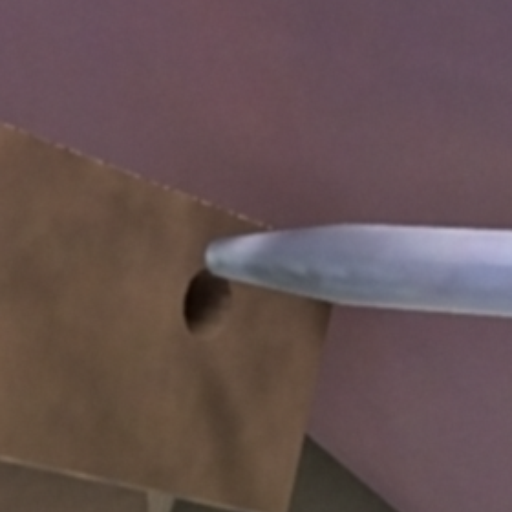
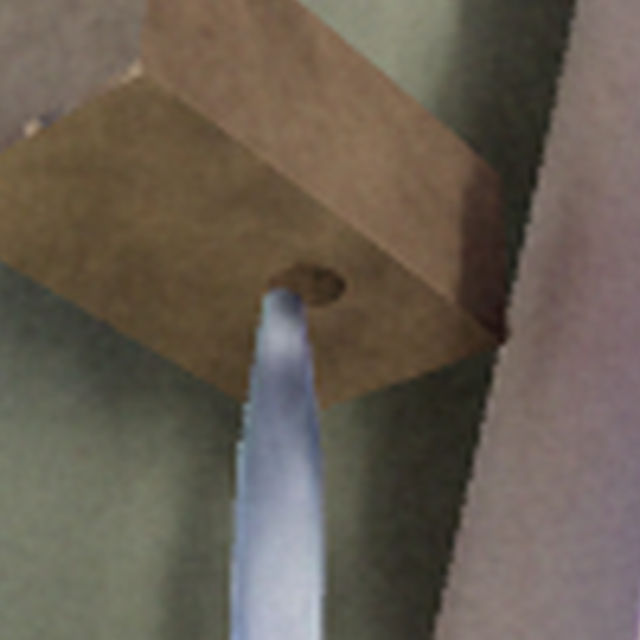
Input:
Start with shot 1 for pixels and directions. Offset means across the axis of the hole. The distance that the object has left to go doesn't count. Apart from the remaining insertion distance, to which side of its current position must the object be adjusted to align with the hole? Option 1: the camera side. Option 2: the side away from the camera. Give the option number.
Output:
2
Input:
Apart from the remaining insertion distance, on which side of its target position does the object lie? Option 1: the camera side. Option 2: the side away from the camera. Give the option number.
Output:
1
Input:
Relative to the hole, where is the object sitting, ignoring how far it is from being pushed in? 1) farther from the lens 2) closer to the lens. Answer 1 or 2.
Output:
2
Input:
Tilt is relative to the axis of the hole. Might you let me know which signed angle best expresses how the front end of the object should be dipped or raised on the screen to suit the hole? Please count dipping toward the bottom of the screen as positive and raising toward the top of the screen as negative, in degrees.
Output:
-4°
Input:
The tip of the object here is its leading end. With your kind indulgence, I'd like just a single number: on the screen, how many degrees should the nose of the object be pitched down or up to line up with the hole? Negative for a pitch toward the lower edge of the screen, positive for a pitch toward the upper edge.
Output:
+4°
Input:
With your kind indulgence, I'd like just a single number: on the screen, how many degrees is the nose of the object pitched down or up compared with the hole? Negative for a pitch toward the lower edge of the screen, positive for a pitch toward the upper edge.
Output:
-4°
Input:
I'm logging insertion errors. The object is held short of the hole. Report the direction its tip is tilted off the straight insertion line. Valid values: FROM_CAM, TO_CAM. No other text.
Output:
FROM_CAM
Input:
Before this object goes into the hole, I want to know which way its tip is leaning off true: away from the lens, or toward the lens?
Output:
Away from the lens
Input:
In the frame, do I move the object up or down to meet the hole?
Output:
down
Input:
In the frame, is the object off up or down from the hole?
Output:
up
